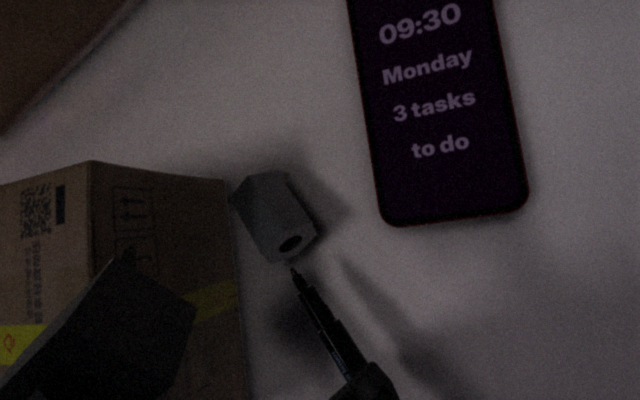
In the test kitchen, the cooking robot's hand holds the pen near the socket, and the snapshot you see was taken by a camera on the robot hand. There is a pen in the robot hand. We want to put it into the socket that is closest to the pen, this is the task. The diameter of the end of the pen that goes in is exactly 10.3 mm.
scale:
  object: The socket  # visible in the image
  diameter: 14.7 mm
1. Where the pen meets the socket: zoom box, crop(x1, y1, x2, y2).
crop(210, 180, 350, 320)
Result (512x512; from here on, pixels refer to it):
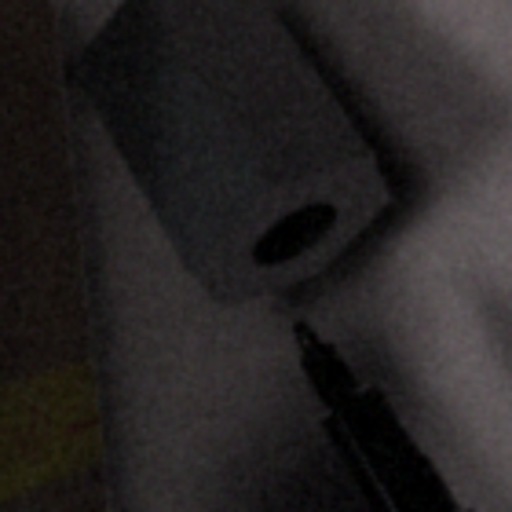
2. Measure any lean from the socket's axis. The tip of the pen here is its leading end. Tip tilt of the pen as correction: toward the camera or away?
As correction, the tip should be tilted 8° away from the camera.
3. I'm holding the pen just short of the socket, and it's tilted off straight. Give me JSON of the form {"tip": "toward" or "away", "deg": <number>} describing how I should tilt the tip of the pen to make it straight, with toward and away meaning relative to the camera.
{"tip": "away", "deg": 8}
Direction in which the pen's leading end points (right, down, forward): [-0.55, -0.76, 0.34]
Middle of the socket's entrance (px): (295, 234)
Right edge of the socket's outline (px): (336, 208)
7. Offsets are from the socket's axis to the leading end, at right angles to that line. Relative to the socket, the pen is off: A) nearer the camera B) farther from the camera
B
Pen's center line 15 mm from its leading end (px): (349, 405)
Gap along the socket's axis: 10 mm
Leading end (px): (296, 321)
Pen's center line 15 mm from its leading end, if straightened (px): (346, 403)
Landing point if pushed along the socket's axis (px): (264, 269)
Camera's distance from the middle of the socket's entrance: 20.0 cm
